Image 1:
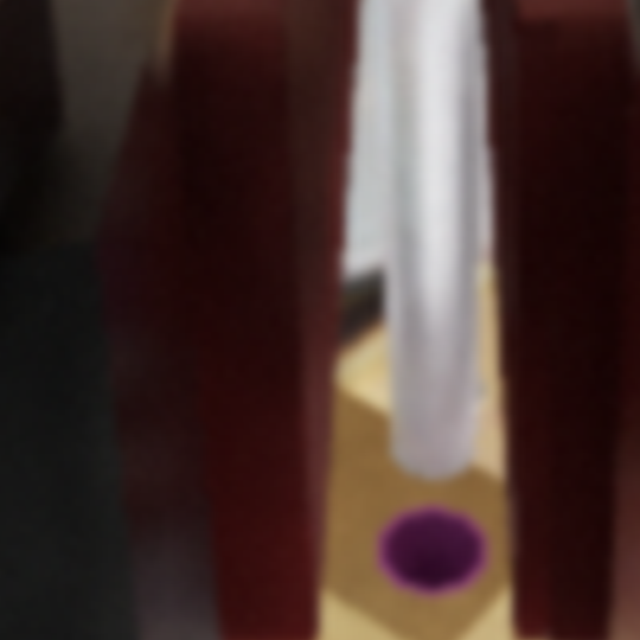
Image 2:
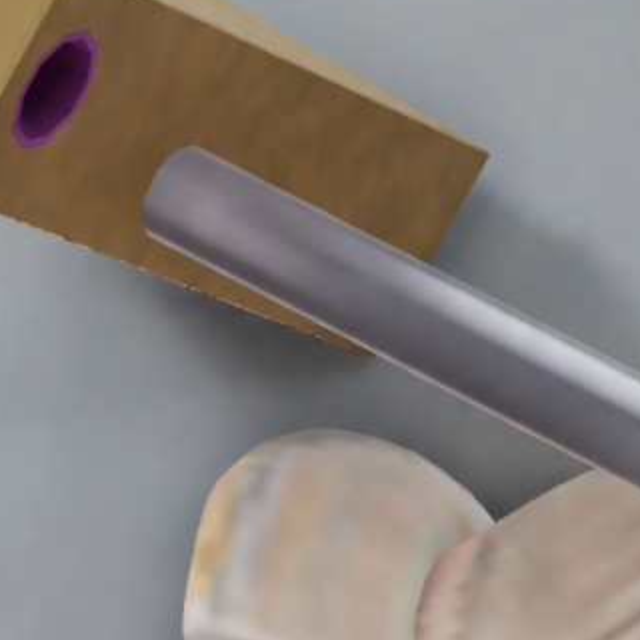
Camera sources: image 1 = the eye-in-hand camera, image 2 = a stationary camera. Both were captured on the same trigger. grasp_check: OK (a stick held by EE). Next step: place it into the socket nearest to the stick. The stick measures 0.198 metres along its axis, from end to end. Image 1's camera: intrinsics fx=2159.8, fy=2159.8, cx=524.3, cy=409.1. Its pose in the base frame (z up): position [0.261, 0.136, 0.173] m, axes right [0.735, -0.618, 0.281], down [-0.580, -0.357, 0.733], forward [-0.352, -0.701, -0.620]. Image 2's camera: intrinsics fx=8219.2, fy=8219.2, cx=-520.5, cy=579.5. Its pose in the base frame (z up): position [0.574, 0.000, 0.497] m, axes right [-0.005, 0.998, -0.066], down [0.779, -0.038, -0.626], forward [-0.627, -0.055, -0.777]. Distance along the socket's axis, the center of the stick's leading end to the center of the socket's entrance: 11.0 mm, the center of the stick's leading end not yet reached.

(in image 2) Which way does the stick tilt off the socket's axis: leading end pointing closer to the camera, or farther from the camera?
farther
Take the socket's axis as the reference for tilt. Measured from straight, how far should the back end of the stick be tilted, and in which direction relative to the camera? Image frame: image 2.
3°, away from the camera
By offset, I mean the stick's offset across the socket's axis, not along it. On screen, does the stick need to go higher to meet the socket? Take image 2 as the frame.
Yes
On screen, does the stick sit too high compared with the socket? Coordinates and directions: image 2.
No
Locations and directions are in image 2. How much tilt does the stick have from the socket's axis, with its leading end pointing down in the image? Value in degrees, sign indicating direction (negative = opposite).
3
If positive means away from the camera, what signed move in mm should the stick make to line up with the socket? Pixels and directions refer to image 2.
-1 mm
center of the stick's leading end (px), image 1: (434, 445)
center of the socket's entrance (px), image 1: (432, 550)
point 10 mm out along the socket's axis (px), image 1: (431, 475)
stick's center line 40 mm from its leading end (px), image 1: (429, 91)
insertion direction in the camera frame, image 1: [-0.02, 0.65, 0.76]
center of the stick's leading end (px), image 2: (170, 189)
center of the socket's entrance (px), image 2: (55, 89)
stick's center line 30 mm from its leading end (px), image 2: (519, 369)
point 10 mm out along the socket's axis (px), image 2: (166, 155)
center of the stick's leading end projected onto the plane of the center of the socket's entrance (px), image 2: (48, 117)
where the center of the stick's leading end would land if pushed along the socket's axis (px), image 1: (435, 528)
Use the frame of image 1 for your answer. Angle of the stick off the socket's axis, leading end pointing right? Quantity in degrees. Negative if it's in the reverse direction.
0
